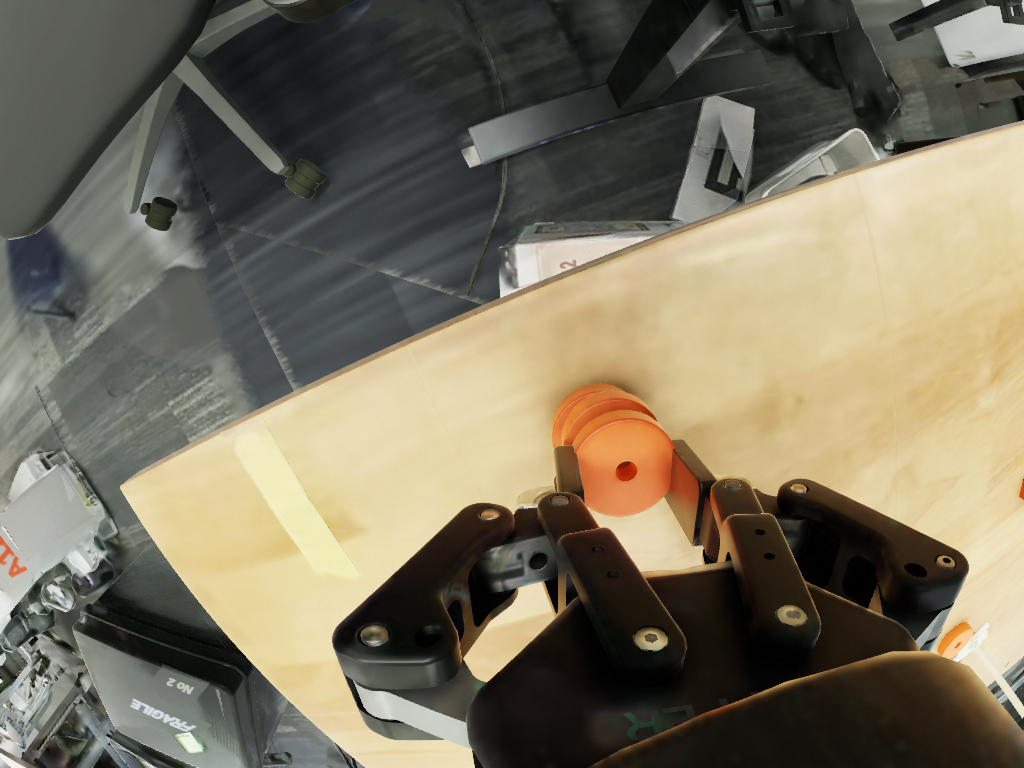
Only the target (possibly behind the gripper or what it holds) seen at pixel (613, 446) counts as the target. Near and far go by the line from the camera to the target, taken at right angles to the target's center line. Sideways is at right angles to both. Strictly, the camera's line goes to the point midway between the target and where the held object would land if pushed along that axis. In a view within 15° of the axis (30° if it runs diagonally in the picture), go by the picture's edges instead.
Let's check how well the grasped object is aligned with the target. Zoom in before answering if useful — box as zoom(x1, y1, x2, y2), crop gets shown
zoom(500, 360, 720, 580)
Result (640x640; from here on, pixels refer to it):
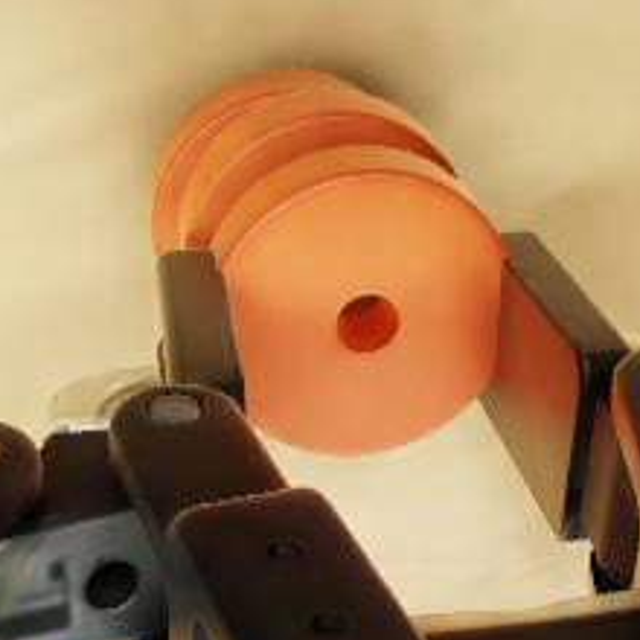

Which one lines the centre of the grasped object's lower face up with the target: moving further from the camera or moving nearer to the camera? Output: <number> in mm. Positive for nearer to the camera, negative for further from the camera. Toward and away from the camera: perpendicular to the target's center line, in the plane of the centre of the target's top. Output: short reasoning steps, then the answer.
Leading end at (349, 286), target at (331, 251)
Gap along the axis ≈ 6.1 mm
Pushed straight on, it lands at (341, 264)
Its miss has a component of 15.2 px further from the camera
Scale that way ≈ 7.03 px/mm
Offset = 15.2 / 7.03 = 2.2 mm
So: 2.2
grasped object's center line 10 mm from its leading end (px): (364, 321)
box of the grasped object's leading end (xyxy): [199, 142, 494, 418]
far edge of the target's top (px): (377, 368)
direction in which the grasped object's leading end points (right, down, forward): [0.03, -0.26, 0.96]
